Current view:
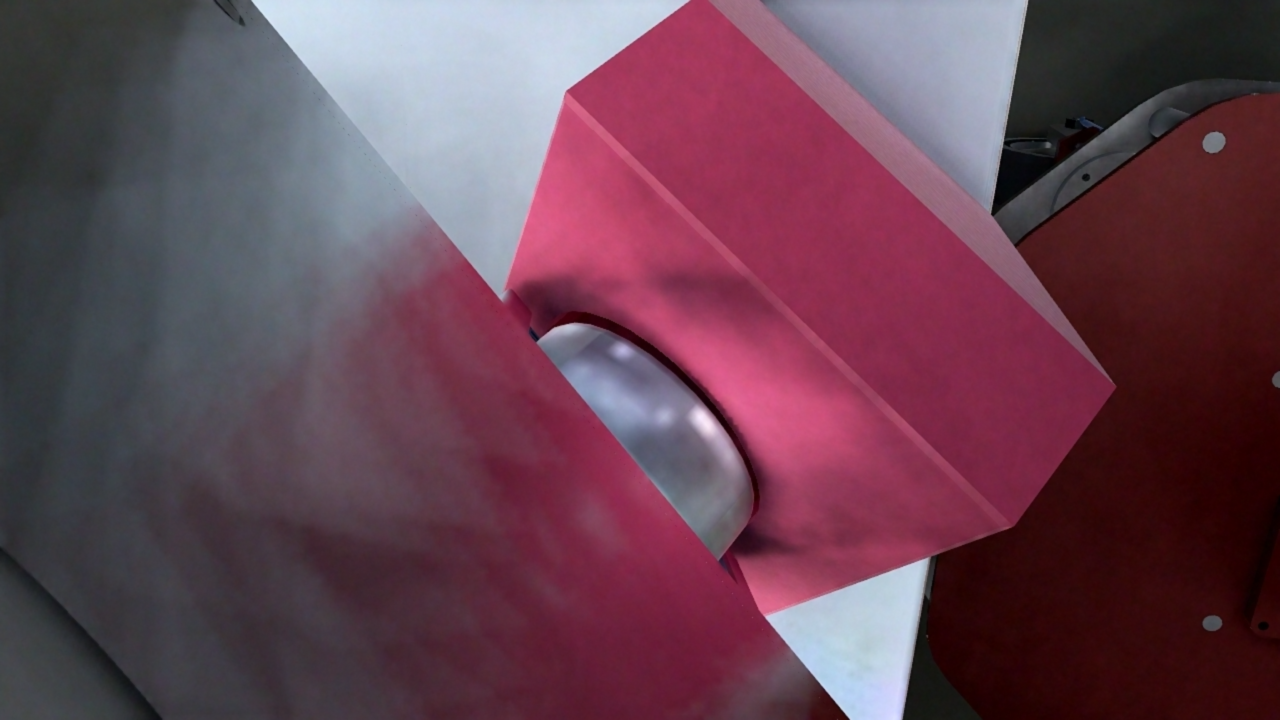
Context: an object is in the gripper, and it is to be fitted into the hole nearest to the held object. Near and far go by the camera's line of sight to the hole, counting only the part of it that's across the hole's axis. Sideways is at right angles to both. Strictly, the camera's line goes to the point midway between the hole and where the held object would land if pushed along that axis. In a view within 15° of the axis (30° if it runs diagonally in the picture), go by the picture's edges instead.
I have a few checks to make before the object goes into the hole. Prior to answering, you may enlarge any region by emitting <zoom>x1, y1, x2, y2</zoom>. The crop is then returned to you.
<zoom>450, 210, 910, 670</zoom>
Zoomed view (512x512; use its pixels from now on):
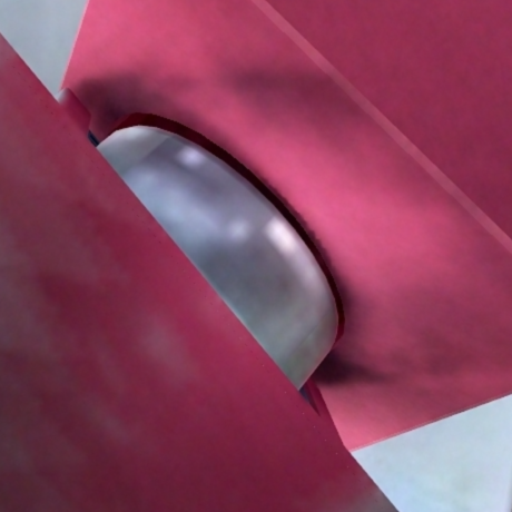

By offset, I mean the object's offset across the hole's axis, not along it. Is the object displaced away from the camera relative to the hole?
No

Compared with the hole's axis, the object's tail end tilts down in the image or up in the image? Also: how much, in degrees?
1 deg down

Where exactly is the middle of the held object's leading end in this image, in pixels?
(221, 239)

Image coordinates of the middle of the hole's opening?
(219, 238)

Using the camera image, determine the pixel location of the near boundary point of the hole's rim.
(269, 189)

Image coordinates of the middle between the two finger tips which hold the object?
(140, 291)

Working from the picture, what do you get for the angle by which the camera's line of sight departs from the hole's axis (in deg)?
67

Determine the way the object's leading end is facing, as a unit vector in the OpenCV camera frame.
[0.65, -0.63, 0.42]

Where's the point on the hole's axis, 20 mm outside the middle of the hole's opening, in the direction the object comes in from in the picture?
(127, 328)

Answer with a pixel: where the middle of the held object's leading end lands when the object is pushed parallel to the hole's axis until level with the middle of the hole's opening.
(226, 234)

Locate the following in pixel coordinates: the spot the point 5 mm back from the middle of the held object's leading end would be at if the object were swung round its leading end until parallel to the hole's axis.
(199, 261)
